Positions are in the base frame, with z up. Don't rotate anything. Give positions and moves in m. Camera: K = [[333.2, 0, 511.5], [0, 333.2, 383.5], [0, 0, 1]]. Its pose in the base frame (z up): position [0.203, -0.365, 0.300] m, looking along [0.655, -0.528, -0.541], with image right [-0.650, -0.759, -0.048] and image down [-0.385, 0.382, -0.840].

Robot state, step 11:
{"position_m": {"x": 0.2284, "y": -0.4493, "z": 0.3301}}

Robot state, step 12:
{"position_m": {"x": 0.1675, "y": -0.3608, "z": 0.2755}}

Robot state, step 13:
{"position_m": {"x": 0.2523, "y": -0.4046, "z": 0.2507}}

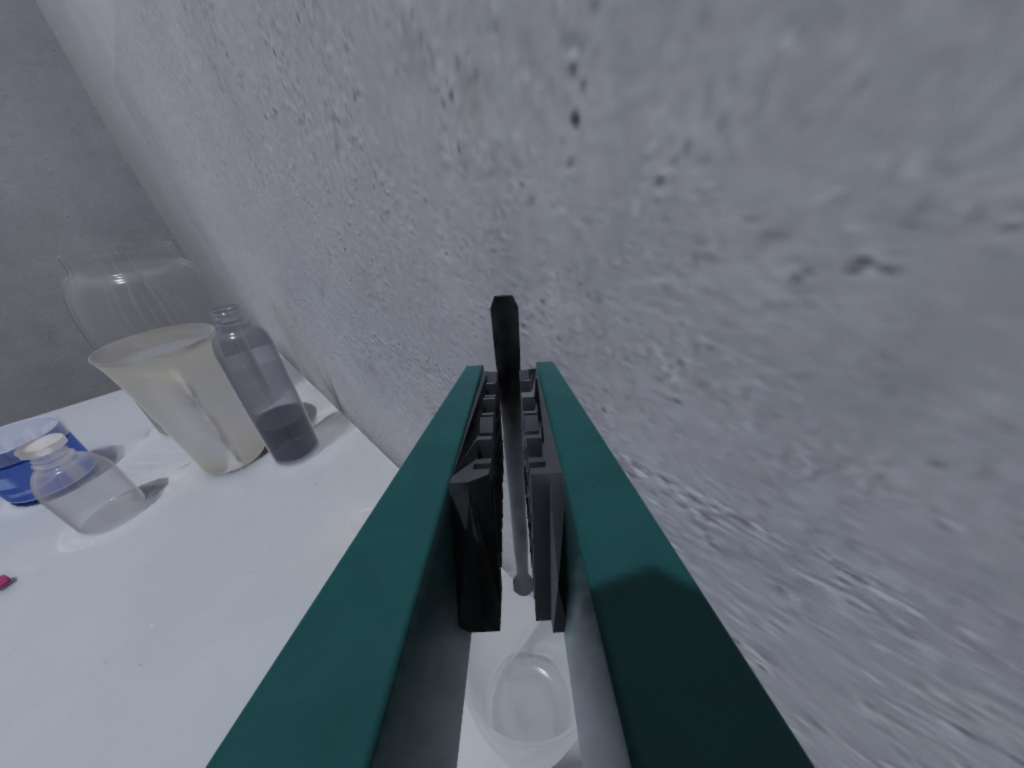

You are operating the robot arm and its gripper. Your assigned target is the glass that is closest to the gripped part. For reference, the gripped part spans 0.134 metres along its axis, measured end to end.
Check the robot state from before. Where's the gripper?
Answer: {"x": 0.2523, "y": -0.4046, "z": 0.2507}
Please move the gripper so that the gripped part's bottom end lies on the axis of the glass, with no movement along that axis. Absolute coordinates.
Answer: {"x": 0.2475, "y": -0.4018, "z": 0.2507}
